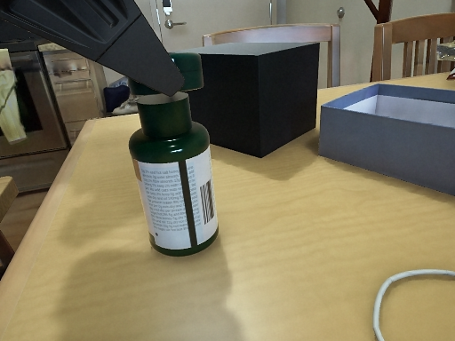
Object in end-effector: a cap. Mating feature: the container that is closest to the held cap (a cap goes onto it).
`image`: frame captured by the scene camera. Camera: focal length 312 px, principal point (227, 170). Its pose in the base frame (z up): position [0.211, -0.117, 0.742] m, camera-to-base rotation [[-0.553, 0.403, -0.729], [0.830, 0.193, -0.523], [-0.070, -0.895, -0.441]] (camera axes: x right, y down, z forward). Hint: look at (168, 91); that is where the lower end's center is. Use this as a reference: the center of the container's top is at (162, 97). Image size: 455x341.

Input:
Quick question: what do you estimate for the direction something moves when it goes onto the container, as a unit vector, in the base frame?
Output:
[0.00, 0.00, -1.00]
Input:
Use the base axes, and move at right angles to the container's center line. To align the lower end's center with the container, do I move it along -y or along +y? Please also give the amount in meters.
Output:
-y, 0.0136 m
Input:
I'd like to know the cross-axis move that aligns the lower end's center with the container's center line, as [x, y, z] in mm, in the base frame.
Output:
[-8.1, -13.6, 0.0]
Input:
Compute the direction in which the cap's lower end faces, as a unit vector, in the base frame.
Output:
[0.09, 0.10, -0.99]
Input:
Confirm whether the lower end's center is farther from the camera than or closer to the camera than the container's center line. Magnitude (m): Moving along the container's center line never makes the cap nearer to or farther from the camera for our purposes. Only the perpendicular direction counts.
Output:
Unclear from this view: probably between 0.0240 m closer and 0.0110 m closer. A closer look or another angle would help.
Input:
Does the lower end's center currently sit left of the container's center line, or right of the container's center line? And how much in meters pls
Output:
right, 0.0037 m
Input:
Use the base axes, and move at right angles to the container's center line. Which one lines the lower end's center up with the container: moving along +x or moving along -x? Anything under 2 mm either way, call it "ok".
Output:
-x
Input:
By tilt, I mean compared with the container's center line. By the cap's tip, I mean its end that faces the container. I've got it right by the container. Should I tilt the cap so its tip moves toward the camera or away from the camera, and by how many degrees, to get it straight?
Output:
Tip away from the camera, 8°
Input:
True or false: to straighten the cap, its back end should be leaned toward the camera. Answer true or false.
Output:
true
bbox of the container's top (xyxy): [136, 91, 188, 104]
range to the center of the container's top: 19.6 cm
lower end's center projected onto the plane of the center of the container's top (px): (170, 102)
